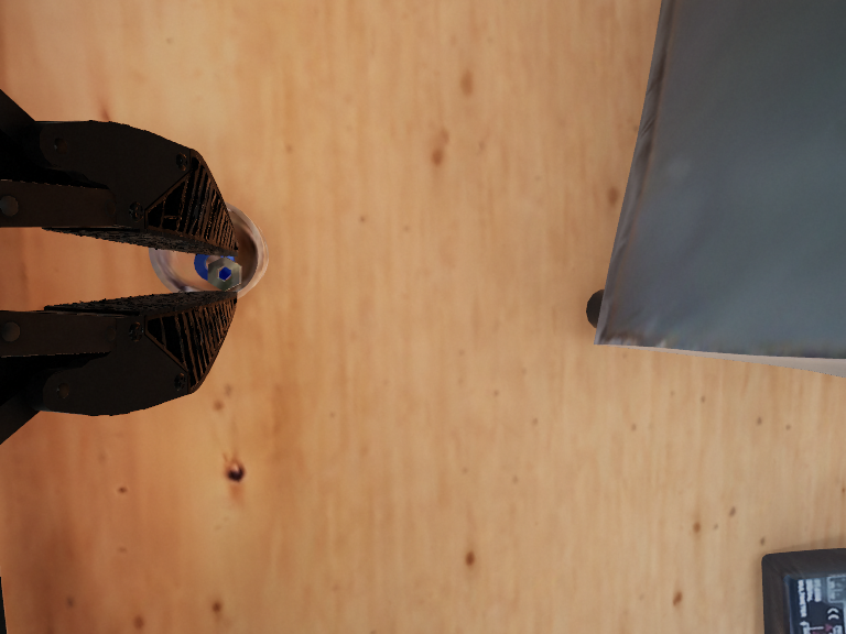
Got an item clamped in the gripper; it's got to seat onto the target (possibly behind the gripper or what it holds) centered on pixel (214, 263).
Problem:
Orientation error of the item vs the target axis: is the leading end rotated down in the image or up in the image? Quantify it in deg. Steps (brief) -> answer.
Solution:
Leading end at (226, 273)
10 mm back along its center line: (221, 273)
If it were straight, that would be at (221, 274)
The difference has a component of 0.1 px up in the image
At about 2.77 px/mm, that's 0.1 / 2.77 = 0.0 mm
Its tail end leans asin(0.0 / 10) = 0° that way
So: 0°
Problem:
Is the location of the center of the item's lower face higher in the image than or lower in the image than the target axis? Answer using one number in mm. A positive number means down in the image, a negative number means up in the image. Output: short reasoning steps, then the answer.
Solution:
Leading end at (226, 273), target at (214, 263)
Gap along the axis ≈ 23.0 mm
Pushed straight on, it lands at (235, 273)
Its miss has a component of 10.3 px down in the image
Scale that way ≈ 2.37 px/mm
Offset = 10.3 / 2.37 = 4.3 mm
So: 4.3
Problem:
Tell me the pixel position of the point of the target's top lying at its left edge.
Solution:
(193, 263)
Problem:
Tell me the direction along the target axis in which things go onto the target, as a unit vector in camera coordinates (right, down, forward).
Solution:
[-0.20, -0.09, 0.98]
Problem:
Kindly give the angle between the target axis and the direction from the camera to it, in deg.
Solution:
11°
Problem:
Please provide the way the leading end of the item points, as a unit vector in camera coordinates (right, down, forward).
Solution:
[-0.19, -0.08, 0.98]
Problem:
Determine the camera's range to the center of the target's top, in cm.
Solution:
23.4 cm
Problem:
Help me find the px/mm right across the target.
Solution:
2.5
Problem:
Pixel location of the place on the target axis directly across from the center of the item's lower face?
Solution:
(202, 262)
